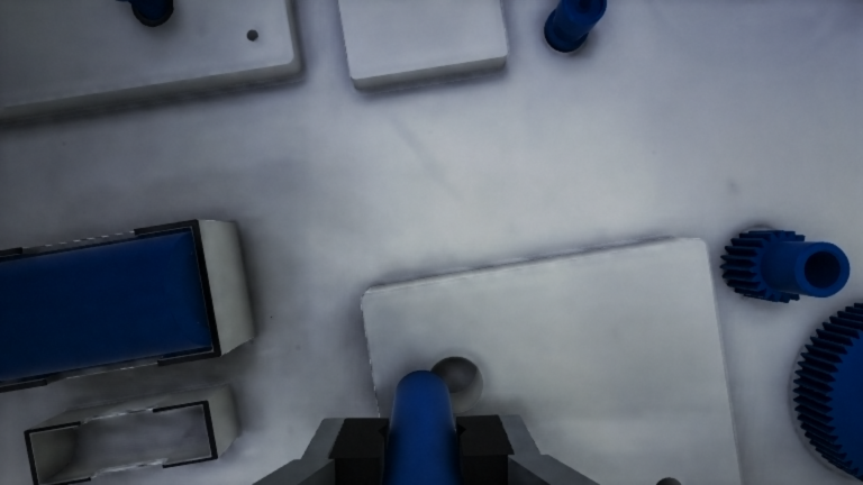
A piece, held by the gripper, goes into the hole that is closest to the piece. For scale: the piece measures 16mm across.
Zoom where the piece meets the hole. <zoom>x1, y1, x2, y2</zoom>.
<zoom>340, 265, 560, 485</zoom>
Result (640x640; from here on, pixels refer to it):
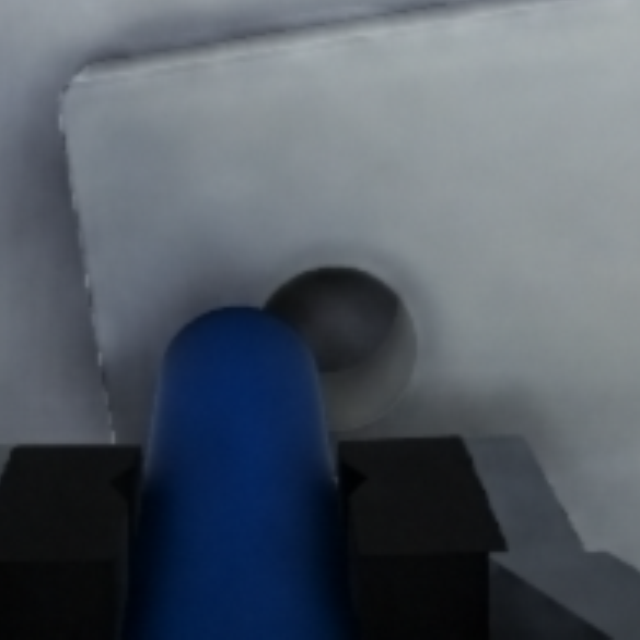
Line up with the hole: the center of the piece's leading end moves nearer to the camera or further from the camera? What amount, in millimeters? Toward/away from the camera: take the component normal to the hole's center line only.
Nearer, 1.7 mm
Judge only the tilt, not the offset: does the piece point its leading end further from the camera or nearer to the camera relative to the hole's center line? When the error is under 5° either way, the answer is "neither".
neither
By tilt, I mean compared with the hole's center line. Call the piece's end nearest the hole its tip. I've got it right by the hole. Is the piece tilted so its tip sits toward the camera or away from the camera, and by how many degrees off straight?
Tip toward the camera, 4°
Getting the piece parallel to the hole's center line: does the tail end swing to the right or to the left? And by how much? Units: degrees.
0°
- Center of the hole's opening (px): [334, 349]
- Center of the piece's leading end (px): [238, 380]
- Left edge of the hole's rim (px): [251, 356]
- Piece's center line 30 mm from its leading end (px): [239, 596]
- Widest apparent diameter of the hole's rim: 165 px
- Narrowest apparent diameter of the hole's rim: 161 px
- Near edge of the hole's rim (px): [327, 267]
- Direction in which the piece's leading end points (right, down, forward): [-0.03, -0.08, 1.00]
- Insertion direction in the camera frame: [-0.02, -0.02, 1.00]
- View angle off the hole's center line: 23°
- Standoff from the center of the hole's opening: 1.3 mm
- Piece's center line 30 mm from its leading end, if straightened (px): [234, 569]
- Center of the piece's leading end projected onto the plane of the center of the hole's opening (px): [238, 374]
